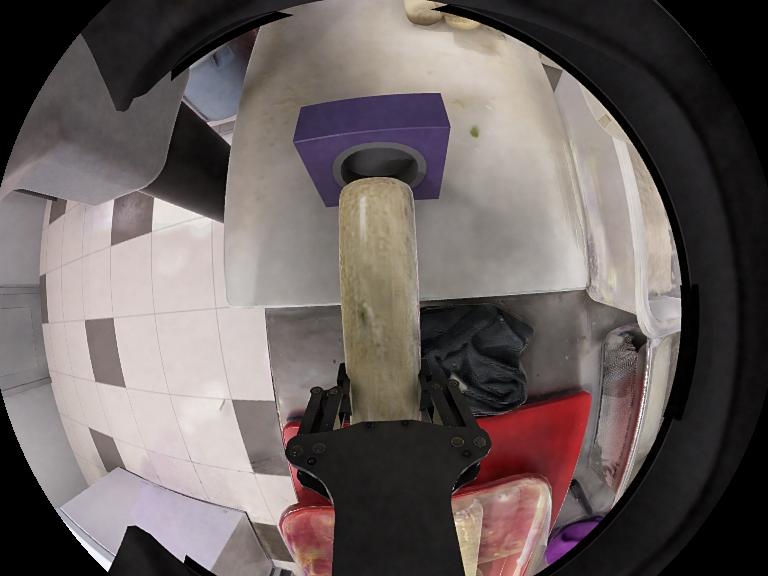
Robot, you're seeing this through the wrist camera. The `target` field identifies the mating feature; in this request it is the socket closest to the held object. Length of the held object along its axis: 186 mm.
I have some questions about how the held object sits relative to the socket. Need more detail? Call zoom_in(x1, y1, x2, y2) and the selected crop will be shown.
zoom_in(160, 0, 570, 410)
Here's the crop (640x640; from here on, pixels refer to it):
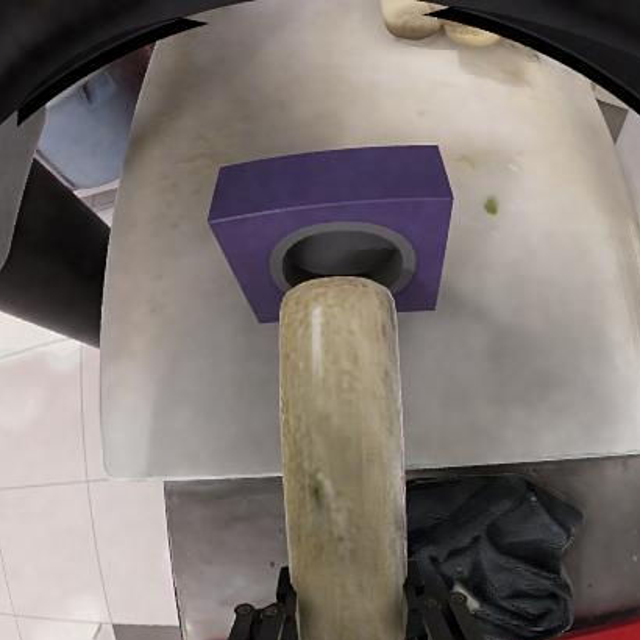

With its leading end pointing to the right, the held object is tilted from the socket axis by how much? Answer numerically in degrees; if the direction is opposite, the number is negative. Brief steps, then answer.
Leading end at (337,289)
50 mm back along its center line: (342,412)
If it were straight, that would be at (340,404)
The difference has a component of 0.5 px to the right
At about 2.73 px/mm, that's 0.5 / 2.73 = 0.2 mm
Its rear end leans asin(0.2 / 50) = 0° that way
So: 0

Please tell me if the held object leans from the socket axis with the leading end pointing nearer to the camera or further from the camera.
Nearer
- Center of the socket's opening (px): (342,268)
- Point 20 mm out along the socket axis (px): (344,307)
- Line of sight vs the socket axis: 51 deg
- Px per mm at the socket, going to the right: 2.4
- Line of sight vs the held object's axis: 68 deg
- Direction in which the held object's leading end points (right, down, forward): [-0.04, -1.00, 0.00]
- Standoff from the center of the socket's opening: 10.4 mm
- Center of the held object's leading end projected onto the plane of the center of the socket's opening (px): (336,269)
